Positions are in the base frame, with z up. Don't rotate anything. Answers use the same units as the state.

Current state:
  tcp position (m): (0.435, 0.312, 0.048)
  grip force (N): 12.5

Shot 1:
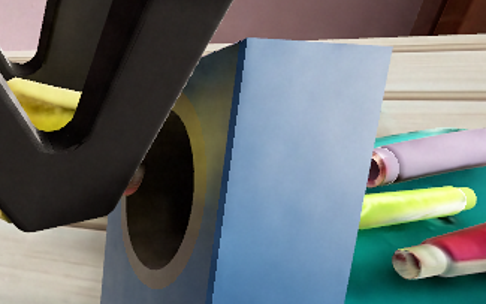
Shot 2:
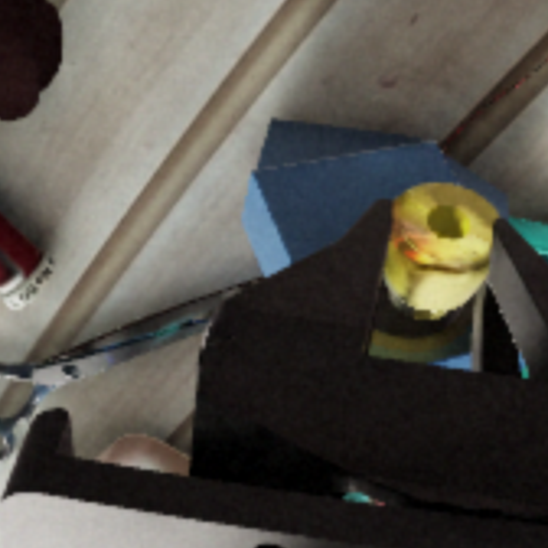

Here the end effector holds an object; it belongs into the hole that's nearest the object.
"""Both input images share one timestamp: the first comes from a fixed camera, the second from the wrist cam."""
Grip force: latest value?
12.5 N

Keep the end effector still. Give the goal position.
(0.435, 0.312, 0.048)
